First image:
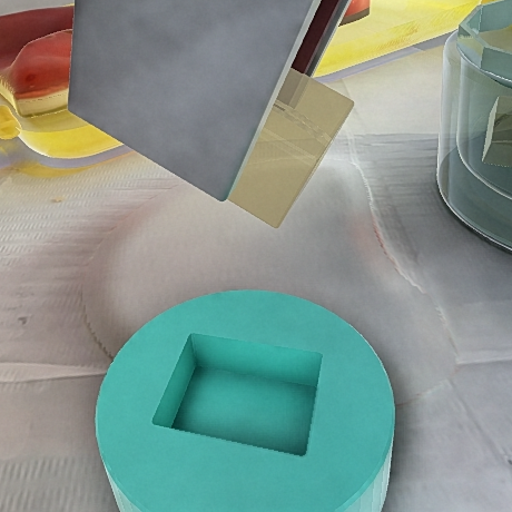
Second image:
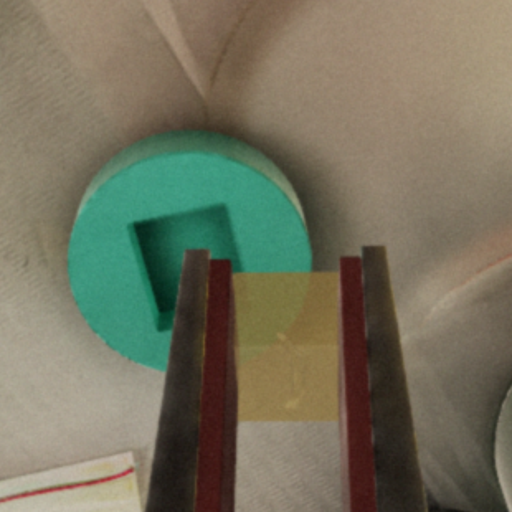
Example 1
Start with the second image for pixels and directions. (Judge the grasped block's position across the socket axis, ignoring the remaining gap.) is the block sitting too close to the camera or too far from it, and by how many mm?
too close to the camera, 4.6 mm
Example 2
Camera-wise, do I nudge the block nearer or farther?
farther
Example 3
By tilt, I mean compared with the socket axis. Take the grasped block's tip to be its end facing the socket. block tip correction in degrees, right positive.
-4
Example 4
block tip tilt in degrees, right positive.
4
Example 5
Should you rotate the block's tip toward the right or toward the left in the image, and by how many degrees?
Toward the left, 4°
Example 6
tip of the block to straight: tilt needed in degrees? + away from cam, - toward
+26°
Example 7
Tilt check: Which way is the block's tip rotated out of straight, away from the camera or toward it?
The tip is rotated 26° toward the camera.
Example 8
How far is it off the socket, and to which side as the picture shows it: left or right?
15.9 mm to the right
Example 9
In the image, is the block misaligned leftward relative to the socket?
No
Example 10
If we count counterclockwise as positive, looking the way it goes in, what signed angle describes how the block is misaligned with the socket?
-11°
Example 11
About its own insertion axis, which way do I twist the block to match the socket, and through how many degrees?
Counterclockwise, through 11 degrees.
